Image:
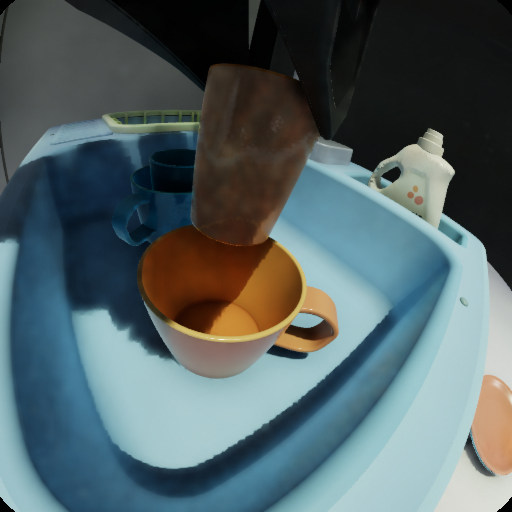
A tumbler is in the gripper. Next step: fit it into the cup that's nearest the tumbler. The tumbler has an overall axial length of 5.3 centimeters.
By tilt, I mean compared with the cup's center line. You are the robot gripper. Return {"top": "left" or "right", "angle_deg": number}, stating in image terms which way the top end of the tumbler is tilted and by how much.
{"top": "right", "angle_deg": 6}
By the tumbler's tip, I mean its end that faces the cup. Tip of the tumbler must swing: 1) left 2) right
2
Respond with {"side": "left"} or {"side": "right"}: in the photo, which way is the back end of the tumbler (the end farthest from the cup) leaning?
{"side": "right"}
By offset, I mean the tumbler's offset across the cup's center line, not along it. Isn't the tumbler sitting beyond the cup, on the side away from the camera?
Yes
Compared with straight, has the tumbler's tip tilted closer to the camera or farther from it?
Closer to the camera.
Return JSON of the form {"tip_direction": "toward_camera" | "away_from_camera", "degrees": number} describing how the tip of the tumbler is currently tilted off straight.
{"tip_direction": "toward_camera", "degrees": 5}
